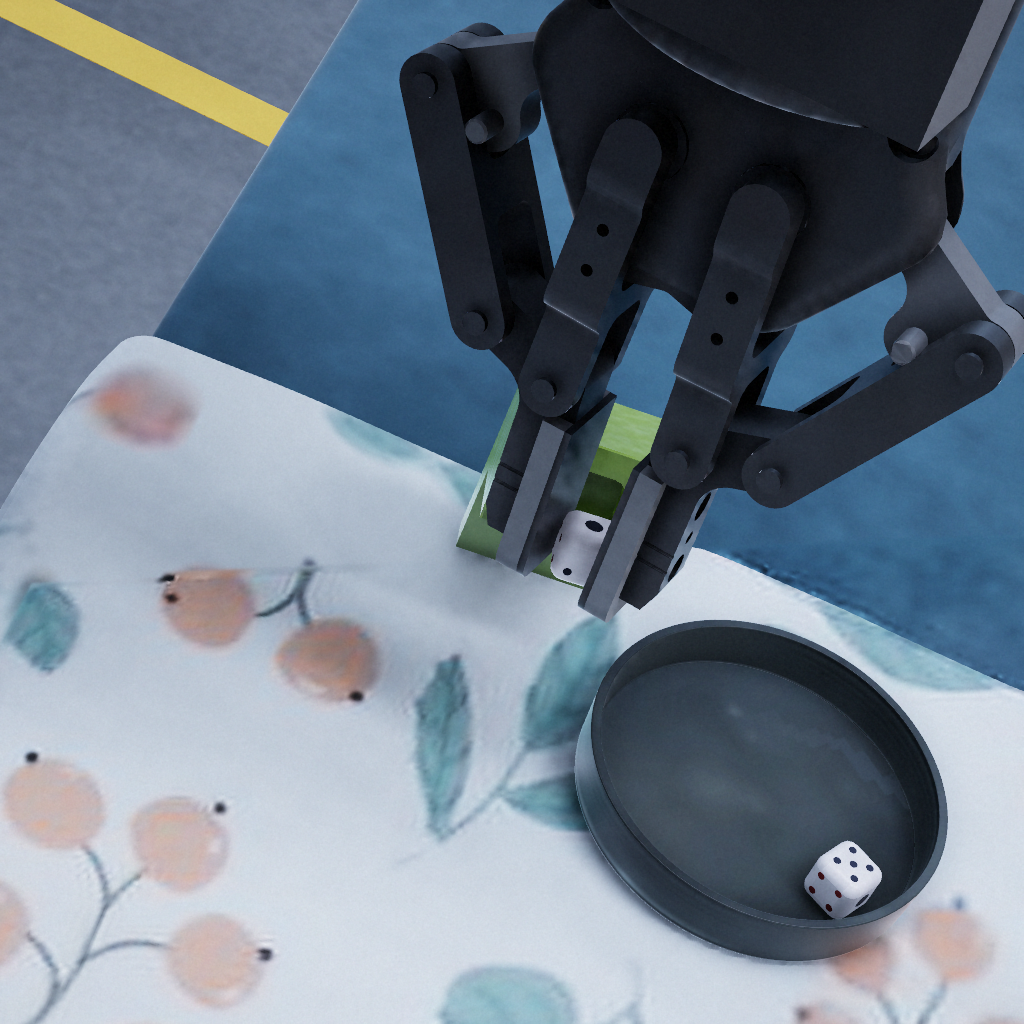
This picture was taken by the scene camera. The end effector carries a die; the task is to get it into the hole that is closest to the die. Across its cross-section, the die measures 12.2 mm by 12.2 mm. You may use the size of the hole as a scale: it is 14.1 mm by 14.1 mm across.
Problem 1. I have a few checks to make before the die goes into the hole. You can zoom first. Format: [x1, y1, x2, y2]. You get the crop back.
[430, 390, 650, 610]
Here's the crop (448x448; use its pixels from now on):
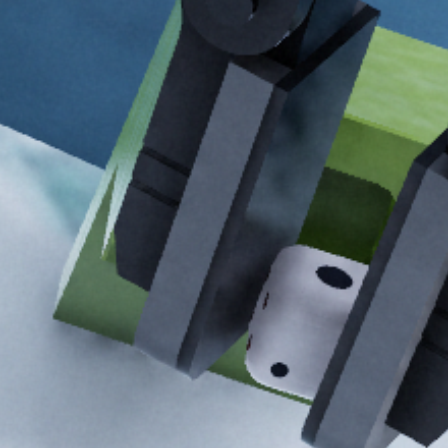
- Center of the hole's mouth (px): (320, 228)
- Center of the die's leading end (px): (317, 292)
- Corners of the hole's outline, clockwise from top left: (280, 150), (404, 193), (360, 304), (236, 262)
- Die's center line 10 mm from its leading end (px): (313, 345)
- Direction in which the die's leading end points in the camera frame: [0.06, -0.52, 0.85]
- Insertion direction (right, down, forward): [0.07, -0.43, 0.90]
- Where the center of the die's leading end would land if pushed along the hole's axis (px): (325, 207)
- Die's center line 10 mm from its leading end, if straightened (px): (313, 336)
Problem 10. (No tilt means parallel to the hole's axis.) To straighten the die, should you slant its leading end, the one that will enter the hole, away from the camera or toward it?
away
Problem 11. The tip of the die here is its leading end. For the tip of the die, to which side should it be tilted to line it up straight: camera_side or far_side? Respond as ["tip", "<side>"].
["tip", "far_side"]
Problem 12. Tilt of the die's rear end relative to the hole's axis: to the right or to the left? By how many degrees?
Right, 0.5°
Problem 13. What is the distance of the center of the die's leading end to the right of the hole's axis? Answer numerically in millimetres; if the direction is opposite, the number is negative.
0.3
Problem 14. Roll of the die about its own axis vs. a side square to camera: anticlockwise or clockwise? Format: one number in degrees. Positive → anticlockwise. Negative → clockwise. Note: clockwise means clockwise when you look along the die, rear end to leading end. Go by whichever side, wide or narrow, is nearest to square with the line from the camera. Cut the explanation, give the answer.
-15.2
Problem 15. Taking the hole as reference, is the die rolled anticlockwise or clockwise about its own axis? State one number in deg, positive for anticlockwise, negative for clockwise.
0.4
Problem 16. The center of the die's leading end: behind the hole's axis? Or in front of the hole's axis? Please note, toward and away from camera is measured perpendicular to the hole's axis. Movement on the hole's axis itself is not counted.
In front
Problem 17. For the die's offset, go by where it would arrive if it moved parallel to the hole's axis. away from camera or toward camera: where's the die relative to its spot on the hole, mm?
toward camera, 2.5 mm
